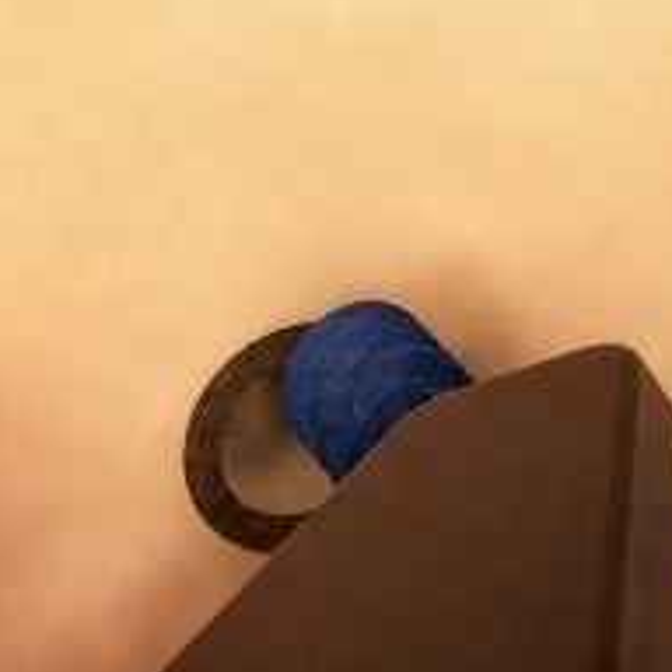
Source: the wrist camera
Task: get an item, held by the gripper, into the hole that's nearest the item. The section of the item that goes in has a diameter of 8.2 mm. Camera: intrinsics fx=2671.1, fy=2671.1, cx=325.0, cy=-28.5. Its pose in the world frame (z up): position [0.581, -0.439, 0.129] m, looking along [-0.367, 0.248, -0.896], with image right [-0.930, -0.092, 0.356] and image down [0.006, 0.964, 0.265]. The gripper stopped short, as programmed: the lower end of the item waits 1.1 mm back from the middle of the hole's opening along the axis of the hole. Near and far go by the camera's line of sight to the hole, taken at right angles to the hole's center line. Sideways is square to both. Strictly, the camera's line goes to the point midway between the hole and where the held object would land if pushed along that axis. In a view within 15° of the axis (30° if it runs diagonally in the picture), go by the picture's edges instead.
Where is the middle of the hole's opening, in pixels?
(304, 440)
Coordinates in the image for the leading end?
(355, 374)
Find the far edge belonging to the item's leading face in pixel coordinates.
(400, 426)
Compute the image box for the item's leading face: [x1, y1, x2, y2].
[277, 297, 431, 449]
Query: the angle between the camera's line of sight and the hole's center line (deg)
33
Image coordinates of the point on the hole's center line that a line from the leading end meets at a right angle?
(311, 449)
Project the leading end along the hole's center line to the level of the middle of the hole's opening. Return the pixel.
(346, 365)
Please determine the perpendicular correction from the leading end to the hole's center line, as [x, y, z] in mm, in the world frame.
[1.9, 3.9, 0.0]
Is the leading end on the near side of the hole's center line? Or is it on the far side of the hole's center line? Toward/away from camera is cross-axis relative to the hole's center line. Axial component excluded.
Near side
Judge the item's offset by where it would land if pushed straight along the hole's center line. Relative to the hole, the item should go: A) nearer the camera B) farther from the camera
B
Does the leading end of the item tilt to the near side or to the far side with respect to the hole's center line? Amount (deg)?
1 deg to the near side
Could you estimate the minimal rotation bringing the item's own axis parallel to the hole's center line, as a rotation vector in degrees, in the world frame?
[1, 0, 0]
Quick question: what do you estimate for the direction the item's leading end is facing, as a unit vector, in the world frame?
[-0.01, -0.03, -1.00]
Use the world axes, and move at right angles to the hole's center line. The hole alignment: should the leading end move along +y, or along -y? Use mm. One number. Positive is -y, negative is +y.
-3.9
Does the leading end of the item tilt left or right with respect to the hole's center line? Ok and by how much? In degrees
1 deg right
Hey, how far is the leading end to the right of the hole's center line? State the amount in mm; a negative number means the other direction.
4.1
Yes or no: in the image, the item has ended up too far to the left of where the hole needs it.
No
